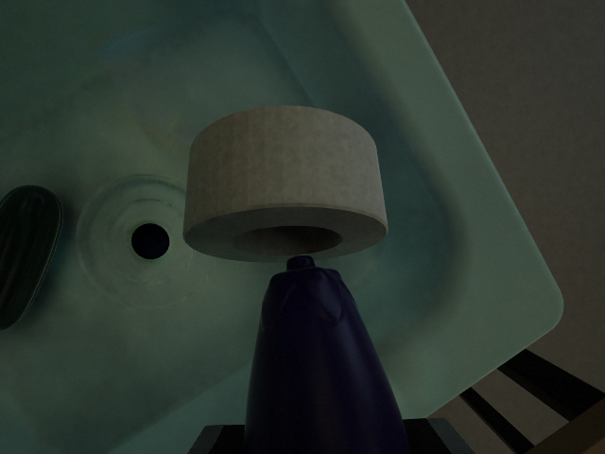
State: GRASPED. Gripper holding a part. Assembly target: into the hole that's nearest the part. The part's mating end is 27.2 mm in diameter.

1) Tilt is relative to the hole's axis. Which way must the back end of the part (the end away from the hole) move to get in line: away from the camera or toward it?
Toward it
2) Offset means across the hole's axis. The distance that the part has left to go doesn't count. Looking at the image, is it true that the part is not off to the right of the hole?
No
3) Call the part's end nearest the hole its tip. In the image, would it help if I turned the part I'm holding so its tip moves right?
Yes
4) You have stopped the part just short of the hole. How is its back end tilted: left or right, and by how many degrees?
Right, 5.4°
